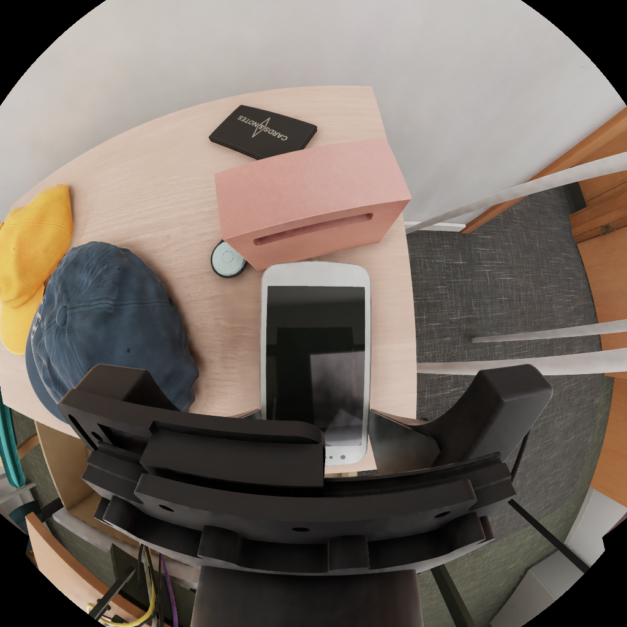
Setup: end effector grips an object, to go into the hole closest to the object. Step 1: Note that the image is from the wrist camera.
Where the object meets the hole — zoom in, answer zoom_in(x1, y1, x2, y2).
zoom_in(150, 100, 490, 440)
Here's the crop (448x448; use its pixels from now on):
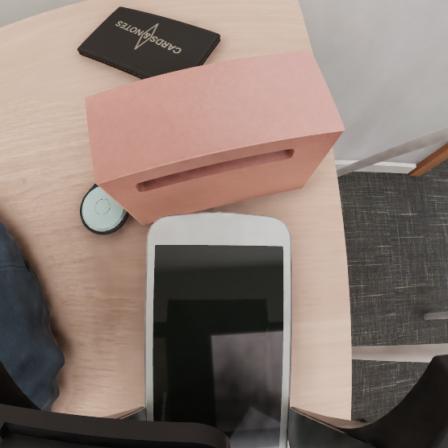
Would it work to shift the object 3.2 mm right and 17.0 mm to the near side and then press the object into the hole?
No. Tilt the object's tail end 14 degrees right and 3 degrees to the far side, pivoting on its leading end. Then make that move, and push it straight in.
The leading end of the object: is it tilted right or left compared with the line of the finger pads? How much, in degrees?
right, 1 degree
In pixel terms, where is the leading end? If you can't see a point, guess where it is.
(219, 212)
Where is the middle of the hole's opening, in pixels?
(215, 168)
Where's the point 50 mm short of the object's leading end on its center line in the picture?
(218, 319)
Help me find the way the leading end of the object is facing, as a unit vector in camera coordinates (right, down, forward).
[0.01, -1.00, 0.09]
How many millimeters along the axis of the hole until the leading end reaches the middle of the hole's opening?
15.3 mm
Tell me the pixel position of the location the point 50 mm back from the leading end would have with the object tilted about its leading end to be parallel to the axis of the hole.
(244, 316)
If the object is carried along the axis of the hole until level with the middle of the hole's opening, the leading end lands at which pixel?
(212, 182)
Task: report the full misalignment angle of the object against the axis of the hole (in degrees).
14 degrees
